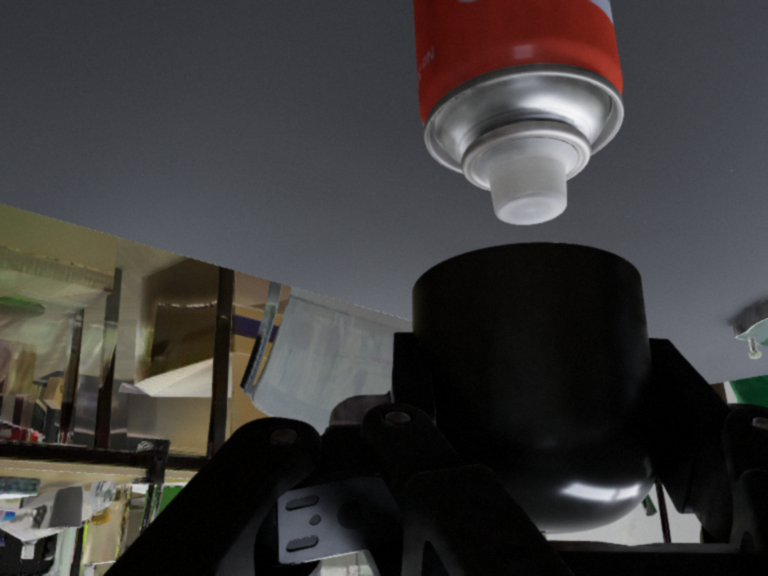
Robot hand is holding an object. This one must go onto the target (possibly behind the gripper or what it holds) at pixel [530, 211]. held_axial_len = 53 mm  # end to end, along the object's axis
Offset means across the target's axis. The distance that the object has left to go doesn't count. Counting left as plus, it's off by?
4 mm
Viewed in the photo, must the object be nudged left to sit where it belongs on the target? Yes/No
No
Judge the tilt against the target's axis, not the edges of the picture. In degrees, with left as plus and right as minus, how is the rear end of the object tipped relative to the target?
+2°
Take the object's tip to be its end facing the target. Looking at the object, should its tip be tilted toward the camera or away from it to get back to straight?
toward
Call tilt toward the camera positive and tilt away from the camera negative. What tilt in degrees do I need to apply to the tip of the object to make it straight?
+4°
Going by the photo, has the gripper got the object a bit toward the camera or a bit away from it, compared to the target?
A bit toward the camera, 4 mm.
